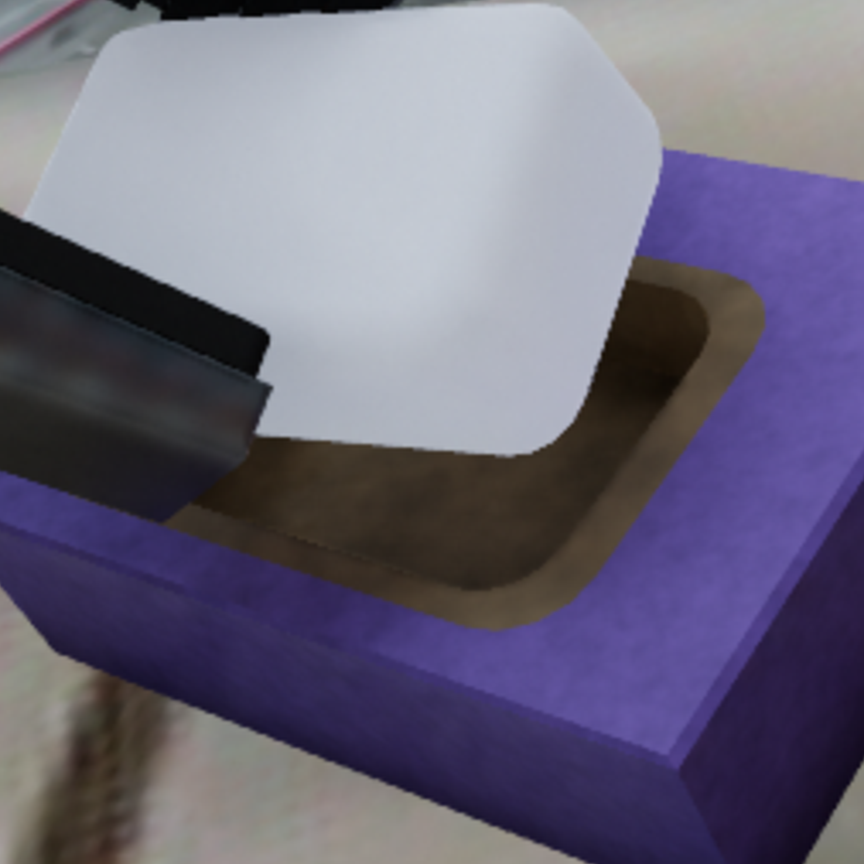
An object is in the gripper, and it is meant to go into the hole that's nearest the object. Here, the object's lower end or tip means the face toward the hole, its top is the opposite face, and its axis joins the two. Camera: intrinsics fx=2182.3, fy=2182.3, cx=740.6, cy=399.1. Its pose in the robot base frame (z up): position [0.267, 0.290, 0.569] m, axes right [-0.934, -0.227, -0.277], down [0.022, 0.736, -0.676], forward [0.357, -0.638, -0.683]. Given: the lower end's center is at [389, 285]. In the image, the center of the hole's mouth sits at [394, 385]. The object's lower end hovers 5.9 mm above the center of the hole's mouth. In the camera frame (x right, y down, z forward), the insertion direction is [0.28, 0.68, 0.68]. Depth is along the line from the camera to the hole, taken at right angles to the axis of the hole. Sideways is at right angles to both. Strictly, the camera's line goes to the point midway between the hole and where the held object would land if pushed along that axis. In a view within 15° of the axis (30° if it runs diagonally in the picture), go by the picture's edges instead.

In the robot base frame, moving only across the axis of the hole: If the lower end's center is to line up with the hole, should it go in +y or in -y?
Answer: +y

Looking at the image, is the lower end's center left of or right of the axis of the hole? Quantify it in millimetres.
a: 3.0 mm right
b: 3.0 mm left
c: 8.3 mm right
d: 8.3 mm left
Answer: a

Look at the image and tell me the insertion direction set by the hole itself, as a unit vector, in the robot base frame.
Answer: [0.00, 0.00, -1.00]

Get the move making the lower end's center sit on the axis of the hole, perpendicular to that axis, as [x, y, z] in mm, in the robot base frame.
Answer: [0.9, 3.7, 0.0]

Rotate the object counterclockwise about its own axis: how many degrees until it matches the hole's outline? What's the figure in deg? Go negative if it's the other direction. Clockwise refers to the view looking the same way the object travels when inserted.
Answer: -9

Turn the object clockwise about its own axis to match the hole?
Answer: yes

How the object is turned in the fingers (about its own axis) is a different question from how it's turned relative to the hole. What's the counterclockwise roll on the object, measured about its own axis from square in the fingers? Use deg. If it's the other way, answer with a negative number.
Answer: -1

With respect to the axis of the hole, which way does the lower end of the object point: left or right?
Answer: right

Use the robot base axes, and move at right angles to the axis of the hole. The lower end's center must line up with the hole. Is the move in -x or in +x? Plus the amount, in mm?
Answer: +x, 0.9 mm

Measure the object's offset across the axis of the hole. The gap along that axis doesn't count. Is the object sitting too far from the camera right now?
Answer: Yes

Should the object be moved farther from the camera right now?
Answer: No

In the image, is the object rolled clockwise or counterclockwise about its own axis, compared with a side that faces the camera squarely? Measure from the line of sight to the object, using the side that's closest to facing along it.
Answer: counterclockwise

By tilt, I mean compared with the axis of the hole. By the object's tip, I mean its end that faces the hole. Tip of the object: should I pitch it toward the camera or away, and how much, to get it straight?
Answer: Toward, 8°

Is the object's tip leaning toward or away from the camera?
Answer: It's leaning away from the camera.
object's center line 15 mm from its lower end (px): [258, 163]
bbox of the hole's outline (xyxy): [68, 209, 738, 608]
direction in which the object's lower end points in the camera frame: [0.42, 0.46, 0.78]
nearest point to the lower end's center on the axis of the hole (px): [360, 325]
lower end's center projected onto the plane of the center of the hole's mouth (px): [422, 345]
